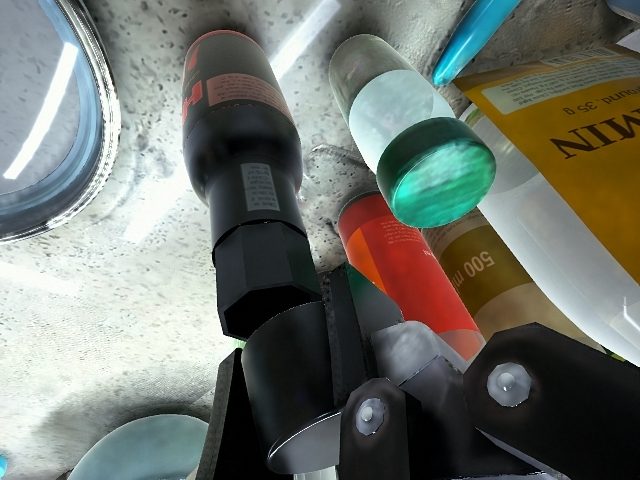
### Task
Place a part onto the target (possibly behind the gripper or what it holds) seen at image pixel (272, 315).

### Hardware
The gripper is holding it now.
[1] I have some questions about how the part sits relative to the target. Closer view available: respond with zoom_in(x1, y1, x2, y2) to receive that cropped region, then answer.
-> zoom_in(130, 220, 390, 480)
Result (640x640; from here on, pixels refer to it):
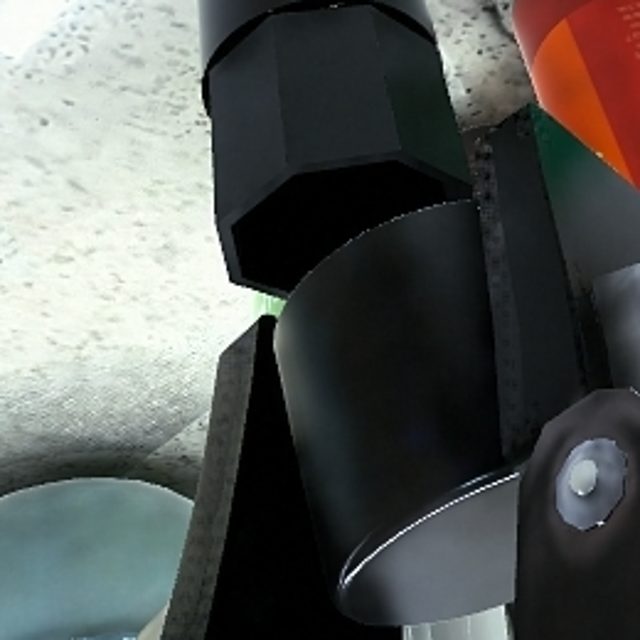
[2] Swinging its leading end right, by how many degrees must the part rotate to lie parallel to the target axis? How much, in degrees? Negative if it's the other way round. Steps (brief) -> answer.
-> Leading end at (433, 303)
20 mm back along its center line: (493, 489)
If it were straight, that would be at (474, 497)
The difference has a component of 19.6 px right
At about 11.0 px/mm, that's 19.6 / 11.0 = 1.8 mm
Its rear end leans asin(1.8 / 20) = 5° that way, so its leading end points left
Answer: 5
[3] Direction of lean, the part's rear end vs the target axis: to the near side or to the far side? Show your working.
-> Leading end at (433, 303)
20 mm back along its center line: (493, 489)
If it were straight, that would be at (474, 497)
The difference has a component of 2.3 px to the near side
At about 3.81 px/mm, that's 2.3 / 3.81 = 0.6 mm
Its rear end leans asin(0.6 / 20) = 2° that way, so its leading end points to the far side
Answer: Near side
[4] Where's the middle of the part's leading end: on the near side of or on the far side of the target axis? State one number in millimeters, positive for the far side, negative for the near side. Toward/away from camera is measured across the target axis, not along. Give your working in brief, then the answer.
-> Leading end at (433, 303), target at (349, 235)
Gap along the axis ≈ 8.7 mm
Pushed straight on, it lands at (418, 235)
Its miss has a component of 13.8 px to the far side
Scale that way ≈ 5.03 px/mm
Offset = 13.8 / 5.03 = 2.7 mm
Answer: 2.7
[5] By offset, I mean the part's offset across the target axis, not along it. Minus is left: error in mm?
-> 7.4 mm
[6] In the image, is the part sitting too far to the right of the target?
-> Yes
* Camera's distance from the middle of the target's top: 10.6 cm
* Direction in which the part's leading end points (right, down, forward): [-0.30, -0.66, 0.69]
